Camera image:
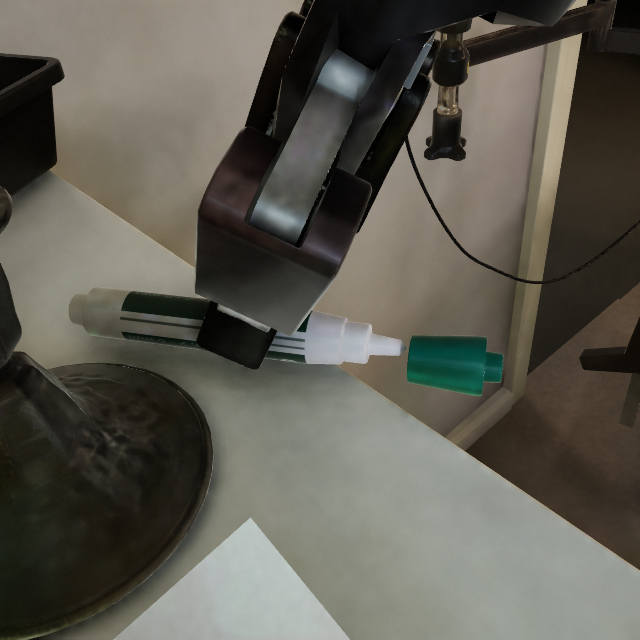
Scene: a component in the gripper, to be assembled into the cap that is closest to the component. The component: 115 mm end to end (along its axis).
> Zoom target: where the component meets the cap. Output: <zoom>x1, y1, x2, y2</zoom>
<zoom>310, 280, 430, 400</zoom>
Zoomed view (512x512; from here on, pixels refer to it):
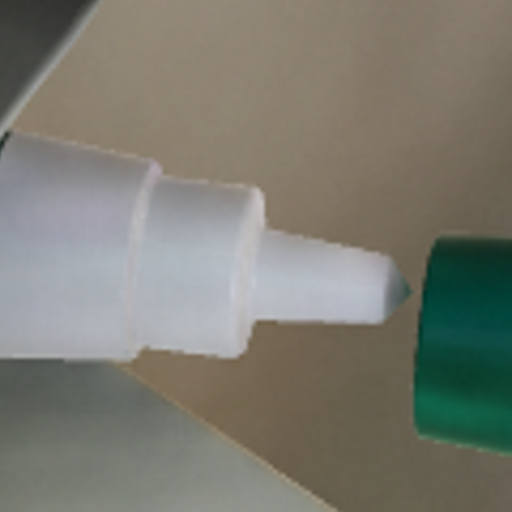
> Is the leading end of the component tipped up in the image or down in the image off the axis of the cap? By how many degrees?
Down, 1 degree
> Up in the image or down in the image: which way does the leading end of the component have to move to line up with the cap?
Down
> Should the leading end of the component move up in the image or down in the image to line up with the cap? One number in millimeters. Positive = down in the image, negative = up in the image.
3.0
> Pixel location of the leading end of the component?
[413, 292]
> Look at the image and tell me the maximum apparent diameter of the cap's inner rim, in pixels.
177 px
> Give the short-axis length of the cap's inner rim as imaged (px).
15 px
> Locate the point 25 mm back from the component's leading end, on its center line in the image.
[82, 252]
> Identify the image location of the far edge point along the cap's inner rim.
[433, 335]
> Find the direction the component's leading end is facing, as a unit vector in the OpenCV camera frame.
[0.97, 0.11, -0.20]
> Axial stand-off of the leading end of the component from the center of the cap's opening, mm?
1.2 mm
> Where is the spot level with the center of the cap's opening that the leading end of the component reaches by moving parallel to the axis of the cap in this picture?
[429, 294]
